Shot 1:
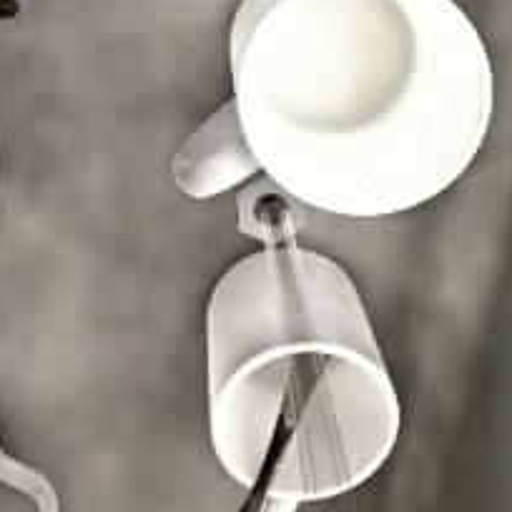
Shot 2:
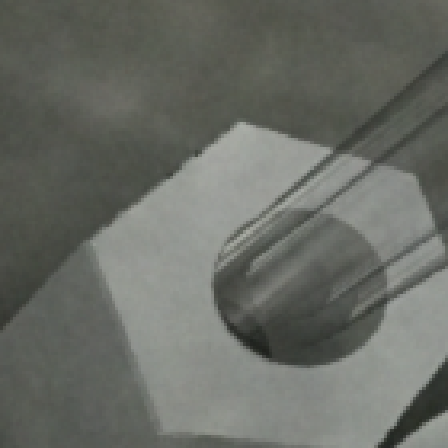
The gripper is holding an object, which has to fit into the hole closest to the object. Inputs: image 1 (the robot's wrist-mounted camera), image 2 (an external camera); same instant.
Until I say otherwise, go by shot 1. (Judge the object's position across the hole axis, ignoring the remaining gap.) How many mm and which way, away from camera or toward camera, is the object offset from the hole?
1.9 mm away from the camera.

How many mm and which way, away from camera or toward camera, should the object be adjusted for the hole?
1.9 mm toward the camera.
